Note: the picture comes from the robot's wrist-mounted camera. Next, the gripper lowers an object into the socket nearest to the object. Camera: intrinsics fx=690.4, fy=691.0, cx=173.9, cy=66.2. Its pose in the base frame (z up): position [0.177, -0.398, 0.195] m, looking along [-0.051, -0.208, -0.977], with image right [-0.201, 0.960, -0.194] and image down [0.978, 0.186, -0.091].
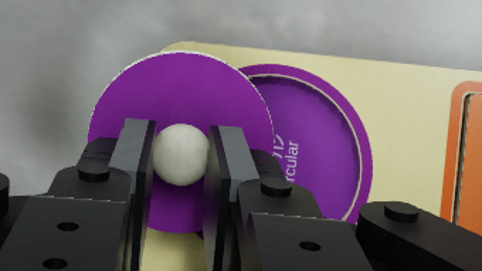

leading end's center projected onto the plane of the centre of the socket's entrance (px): (190, 140)

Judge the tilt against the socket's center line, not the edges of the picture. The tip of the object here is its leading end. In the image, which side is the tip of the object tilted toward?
Left

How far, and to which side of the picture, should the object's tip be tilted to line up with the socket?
11° to the right

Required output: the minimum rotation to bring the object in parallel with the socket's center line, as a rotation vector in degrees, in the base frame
[14, -12, 0]
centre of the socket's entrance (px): (268, 164)

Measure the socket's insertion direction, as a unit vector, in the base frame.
[0.00, 0.00, -1.00]

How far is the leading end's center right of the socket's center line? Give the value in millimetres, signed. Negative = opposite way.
-19

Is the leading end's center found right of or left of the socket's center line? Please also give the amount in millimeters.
left, 19 mm
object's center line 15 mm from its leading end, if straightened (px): (167, 142)

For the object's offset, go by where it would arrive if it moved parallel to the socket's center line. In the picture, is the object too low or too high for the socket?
It's too high in the picture.

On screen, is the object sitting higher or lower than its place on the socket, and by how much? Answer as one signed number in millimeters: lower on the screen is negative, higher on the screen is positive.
+6 mm

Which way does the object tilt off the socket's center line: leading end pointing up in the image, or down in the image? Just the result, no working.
up

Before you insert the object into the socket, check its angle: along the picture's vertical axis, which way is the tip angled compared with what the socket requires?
Up

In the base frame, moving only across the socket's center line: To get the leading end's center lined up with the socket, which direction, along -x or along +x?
+x
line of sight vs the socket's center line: 4 degrees
